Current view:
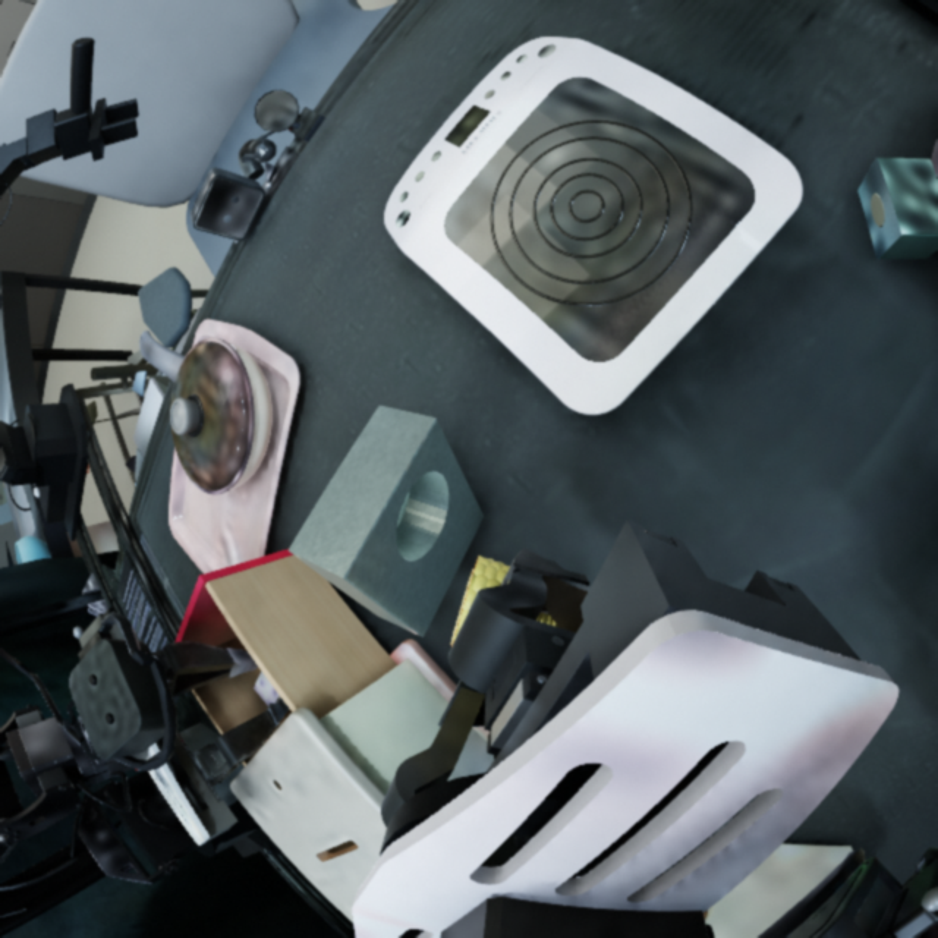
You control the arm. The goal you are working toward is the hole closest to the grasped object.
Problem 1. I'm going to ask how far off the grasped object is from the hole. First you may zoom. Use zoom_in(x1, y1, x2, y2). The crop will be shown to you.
zoom_in(190, 420, 550, 780)
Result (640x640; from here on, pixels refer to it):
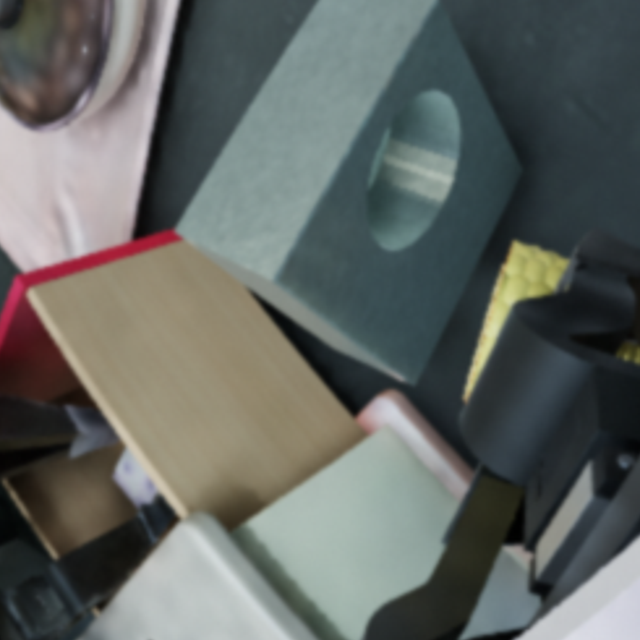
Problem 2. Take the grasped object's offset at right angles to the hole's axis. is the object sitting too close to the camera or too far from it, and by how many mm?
too close to the camera, 24.7 mm
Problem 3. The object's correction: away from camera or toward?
Away from the camera.
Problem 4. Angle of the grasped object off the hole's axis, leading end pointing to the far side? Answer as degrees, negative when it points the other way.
-20
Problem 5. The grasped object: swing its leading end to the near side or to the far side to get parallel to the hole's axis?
Far side
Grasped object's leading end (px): [483, 332]
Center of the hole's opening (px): [416, 171]
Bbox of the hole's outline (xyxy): [366, 90, 460, 250]
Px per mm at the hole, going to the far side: 2.0
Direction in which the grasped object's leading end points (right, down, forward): [-0.96, -0.26, 0.08]
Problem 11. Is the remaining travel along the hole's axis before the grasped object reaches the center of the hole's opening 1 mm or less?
No
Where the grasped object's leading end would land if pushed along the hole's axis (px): [322, 263]
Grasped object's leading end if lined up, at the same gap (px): [566, 222]
